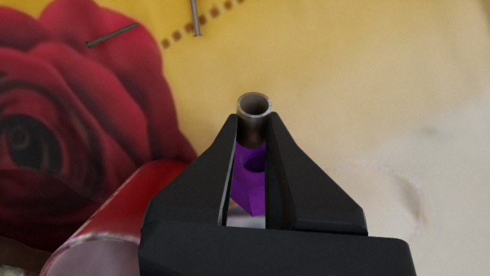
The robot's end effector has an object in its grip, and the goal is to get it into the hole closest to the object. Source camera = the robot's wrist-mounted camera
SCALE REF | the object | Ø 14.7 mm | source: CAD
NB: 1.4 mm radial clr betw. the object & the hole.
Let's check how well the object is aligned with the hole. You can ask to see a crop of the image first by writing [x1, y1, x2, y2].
[200, 80, 300, 180]
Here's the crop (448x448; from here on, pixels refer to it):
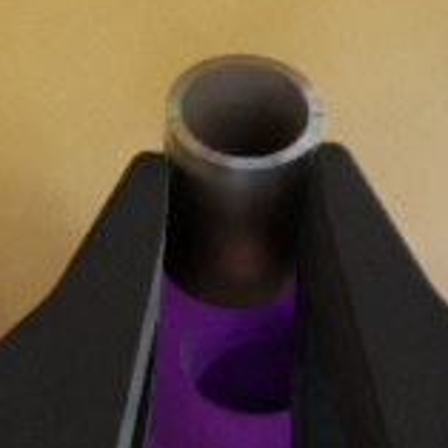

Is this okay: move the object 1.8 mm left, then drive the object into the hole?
Not yet. That move goes the wrong way. Swing the object's rear end 8.7 degrees left, pivoting on its leading end. Move the object 1.8 mm right. Then push it straight in.

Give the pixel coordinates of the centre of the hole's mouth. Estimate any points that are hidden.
[263, 345]

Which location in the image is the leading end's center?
[232, 250]

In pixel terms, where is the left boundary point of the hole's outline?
[180, 356]

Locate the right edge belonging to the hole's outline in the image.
[345, 334]

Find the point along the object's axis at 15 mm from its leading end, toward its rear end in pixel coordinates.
[241, 147]

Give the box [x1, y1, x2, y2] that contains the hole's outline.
[180, 280, 345, 413]

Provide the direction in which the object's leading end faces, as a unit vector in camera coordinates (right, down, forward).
[-0.05, 0.64, 0.77]

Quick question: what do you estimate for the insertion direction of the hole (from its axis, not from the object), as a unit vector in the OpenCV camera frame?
[0.10, 0.62, 0.78]

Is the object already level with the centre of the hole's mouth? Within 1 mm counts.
No

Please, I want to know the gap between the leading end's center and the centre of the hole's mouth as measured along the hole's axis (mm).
16.5 mm

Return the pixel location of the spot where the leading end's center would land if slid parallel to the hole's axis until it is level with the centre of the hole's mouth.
[246, 347]
